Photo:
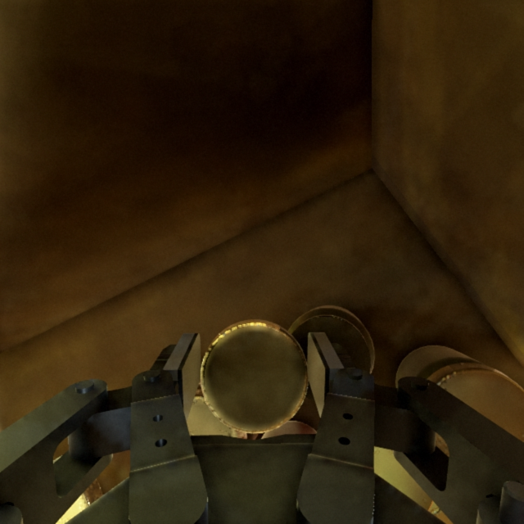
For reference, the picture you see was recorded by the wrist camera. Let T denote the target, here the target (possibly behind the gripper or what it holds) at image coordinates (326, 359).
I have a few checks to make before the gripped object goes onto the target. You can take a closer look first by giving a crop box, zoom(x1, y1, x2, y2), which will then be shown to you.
zoom(100, 190, 420, 510)
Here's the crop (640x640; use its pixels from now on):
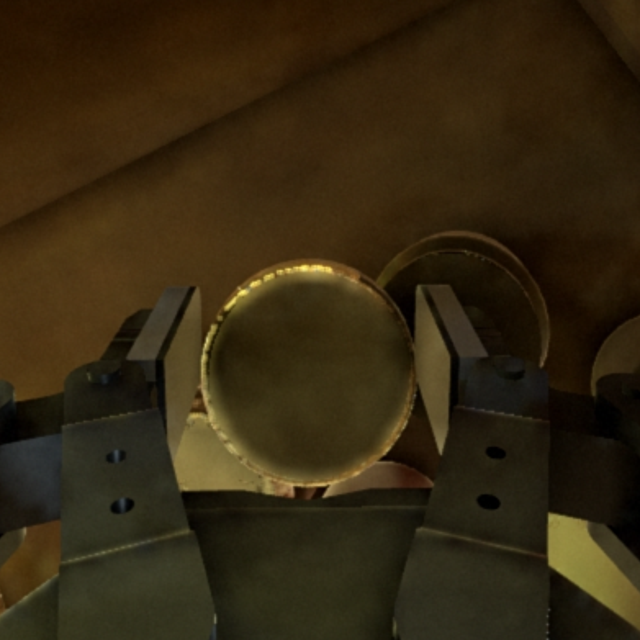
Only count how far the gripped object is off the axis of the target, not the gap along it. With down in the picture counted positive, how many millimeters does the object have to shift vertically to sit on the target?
-5 mm
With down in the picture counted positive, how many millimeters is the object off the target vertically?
5 mm
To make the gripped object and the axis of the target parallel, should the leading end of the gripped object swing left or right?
right
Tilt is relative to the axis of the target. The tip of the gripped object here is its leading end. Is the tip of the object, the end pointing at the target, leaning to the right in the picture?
No
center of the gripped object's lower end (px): x=309, y=365
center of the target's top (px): x=452, y=339
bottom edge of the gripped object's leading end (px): x=309, y=477
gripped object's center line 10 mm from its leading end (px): x=309, y=372
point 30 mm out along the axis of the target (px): x=447, y=365
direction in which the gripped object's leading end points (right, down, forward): [-0.01, 0.16, 0.99]
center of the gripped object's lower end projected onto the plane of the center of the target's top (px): x=322, y=353
